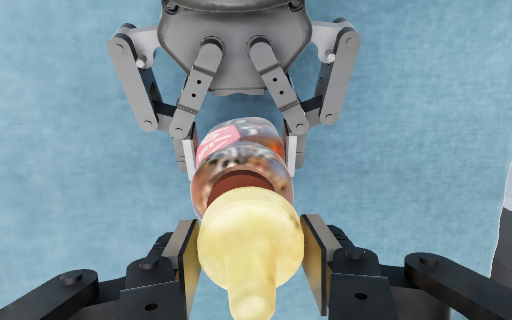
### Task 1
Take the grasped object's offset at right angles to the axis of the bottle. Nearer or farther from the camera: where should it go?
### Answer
farther

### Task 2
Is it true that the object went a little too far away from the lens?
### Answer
No

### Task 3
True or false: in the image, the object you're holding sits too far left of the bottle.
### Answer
False
